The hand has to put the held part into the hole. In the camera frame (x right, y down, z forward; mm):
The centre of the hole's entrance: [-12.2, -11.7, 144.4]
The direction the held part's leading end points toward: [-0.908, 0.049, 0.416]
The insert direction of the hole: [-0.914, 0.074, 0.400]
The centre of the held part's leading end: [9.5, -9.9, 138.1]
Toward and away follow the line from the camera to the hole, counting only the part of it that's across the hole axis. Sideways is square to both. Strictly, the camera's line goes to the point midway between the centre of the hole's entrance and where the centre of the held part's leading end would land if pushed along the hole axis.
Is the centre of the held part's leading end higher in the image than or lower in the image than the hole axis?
lower

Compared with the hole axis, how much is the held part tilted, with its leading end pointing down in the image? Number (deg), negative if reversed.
-1.3

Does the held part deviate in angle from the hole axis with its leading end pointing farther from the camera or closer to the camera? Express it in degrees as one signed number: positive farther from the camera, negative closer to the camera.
1.2

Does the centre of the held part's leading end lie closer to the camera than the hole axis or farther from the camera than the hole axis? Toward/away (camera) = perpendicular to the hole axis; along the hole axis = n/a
farther
